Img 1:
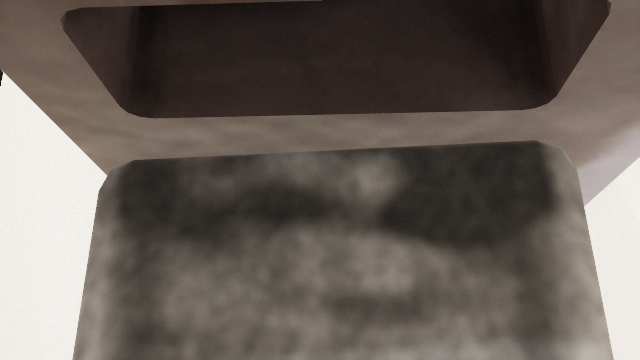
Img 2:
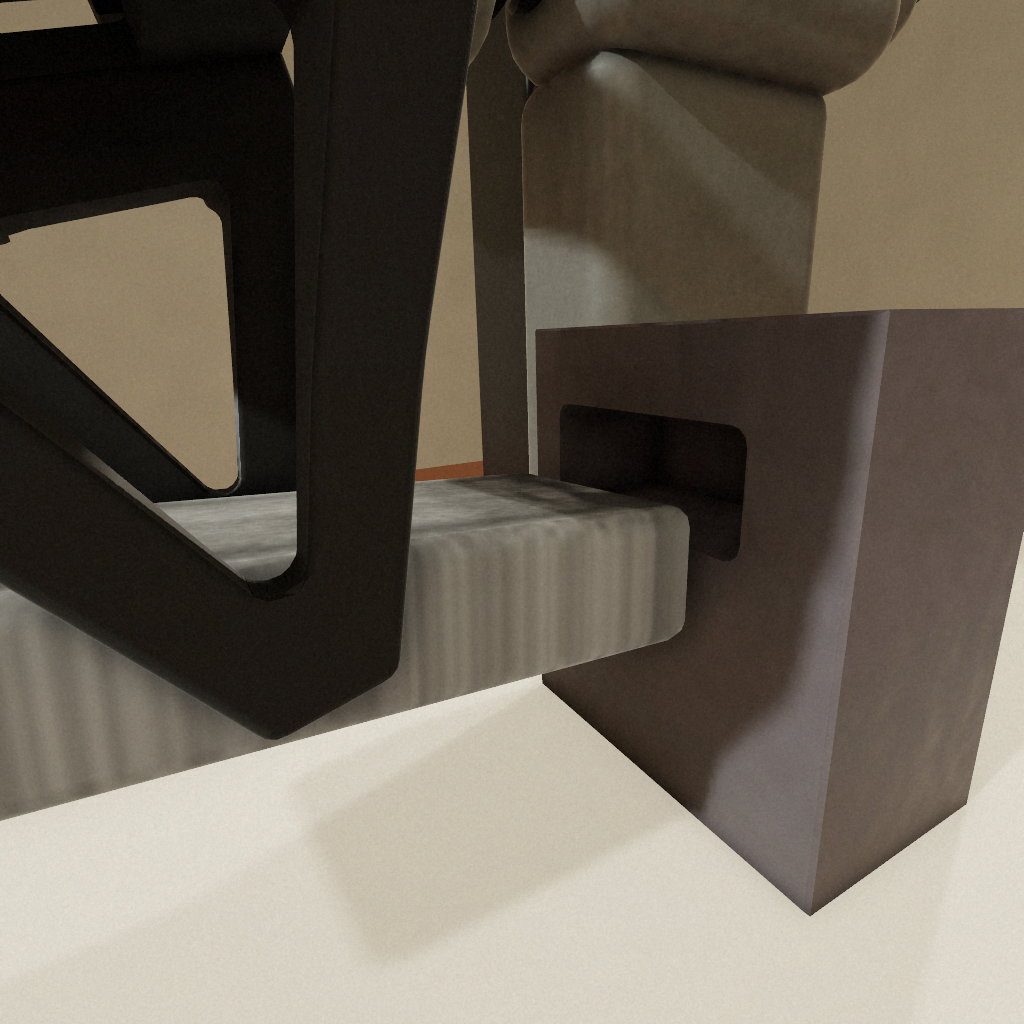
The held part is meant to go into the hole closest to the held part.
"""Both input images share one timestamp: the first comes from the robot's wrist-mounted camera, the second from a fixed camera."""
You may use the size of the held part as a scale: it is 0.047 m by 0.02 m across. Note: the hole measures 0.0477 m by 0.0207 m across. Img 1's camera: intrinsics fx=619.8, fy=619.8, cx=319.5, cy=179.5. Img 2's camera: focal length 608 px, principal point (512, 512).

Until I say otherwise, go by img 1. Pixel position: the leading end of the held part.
(335, 181)
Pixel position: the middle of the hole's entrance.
(333, 66)
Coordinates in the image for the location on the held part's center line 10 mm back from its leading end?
(337, 269)
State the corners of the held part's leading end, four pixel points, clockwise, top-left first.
(103, 152), (568, 129), (526, 205), (165, 220)
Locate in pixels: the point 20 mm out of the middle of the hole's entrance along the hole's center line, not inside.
(335, 266)
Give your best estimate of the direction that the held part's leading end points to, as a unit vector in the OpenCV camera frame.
[0.00, -0.91, 0.41]
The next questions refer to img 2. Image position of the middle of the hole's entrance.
(634, 471)
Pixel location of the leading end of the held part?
(597, 540)
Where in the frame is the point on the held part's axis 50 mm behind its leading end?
(304, 586)
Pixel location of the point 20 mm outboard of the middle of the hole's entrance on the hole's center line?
(537, 487)
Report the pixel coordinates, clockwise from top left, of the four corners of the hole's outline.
(559, 402), (748, 427), (738, 567), (560, 500)
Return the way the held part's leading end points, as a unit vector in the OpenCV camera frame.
[0.87, -0.10, 0.48]
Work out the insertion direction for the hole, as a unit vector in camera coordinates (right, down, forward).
[0.87, -0.16, 0.46]
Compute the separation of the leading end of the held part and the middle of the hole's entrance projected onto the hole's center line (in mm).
8 mm
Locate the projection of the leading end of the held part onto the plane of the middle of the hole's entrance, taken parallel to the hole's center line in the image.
(632, 533)
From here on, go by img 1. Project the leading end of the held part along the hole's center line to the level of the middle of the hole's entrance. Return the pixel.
(334, 118)
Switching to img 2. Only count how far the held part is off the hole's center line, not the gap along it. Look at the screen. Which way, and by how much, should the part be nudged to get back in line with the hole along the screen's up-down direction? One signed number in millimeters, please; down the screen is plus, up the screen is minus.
-11 mm
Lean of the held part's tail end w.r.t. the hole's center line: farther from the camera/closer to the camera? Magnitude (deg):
Closer, 1.4°
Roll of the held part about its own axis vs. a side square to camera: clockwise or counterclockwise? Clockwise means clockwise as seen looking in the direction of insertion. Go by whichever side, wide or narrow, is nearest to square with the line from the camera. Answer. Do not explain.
Clockwise
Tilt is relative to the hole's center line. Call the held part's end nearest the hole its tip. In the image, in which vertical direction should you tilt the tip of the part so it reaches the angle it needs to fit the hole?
Up
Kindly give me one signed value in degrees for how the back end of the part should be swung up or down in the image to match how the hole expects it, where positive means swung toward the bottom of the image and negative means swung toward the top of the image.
+3.2°
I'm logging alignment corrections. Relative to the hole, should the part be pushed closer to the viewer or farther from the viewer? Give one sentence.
It should be pushed closer to the viewer.
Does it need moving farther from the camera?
No.
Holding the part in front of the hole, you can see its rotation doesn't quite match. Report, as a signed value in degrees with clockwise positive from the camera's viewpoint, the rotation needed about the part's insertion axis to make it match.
+3.2 degrees
